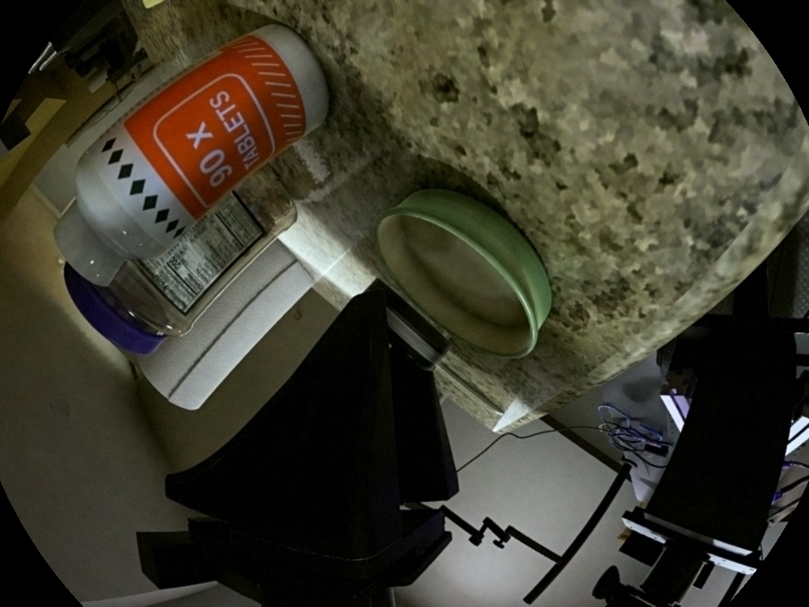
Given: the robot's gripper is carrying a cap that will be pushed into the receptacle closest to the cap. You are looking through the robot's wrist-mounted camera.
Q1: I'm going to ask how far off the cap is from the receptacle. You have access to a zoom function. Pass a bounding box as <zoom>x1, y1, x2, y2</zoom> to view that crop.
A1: <zoom>260, 130, 580, 450</zoom>
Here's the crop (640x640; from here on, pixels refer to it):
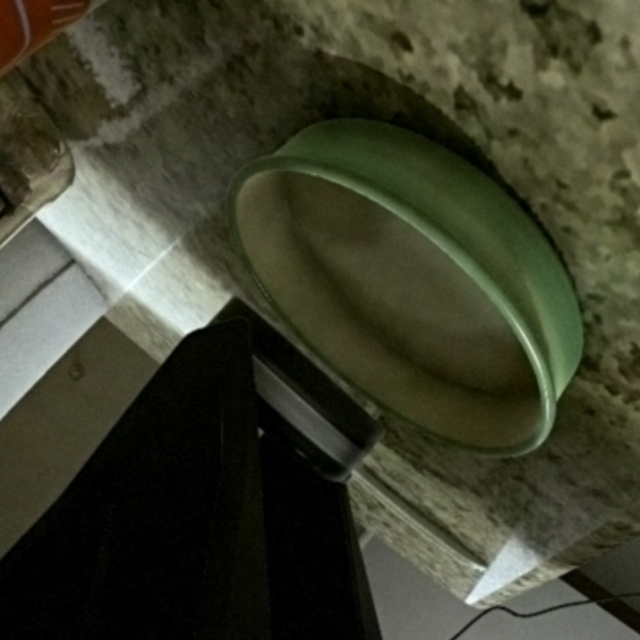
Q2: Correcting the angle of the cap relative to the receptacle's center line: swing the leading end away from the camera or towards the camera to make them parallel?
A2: away
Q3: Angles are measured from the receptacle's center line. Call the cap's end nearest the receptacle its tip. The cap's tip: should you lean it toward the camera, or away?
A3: away
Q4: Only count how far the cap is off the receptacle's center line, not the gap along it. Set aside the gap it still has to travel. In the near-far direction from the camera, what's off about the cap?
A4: It's too far from the camera.
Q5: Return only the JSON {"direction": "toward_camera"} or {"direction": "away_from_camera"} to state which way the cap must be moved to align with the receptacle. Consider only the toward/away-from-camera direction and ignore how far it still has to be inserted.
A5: {"direction": "toward_camera"}
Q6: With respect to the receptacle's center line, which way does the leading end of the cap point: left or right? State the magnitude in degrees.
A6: right, 0.4 degrees
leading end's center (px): (310, 363)
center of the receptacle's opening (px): (371, 327)
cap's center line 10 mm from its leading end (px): (277, 400)
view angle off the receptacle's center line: 67.0 degrees
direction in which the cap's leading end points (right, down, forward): [0.67, -0.74, 0.01]
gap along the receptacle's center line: 9 mm
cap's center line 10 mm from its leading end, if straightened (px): (277, 399)
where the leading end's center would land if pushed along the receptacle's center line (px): (339, 331)
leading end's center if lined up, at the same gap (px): (341, 362)
